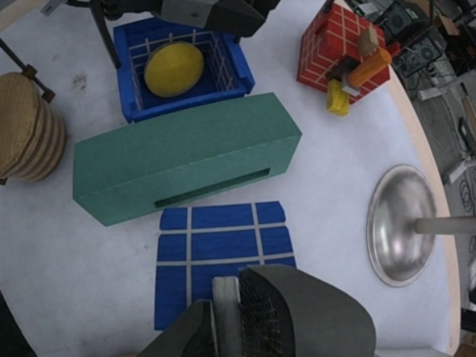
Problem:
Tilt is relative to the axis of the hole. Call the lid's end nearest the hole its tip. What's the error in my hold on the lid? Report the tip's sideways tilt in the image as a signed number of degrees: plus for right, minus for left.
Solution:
14°
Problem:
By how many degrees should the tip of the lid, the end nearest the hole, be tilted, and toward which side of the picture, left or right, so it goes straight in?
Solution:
14° to the left
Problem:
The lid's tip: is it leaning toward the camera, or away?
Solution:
away
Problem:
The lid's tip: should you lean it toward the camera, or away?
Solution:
toward
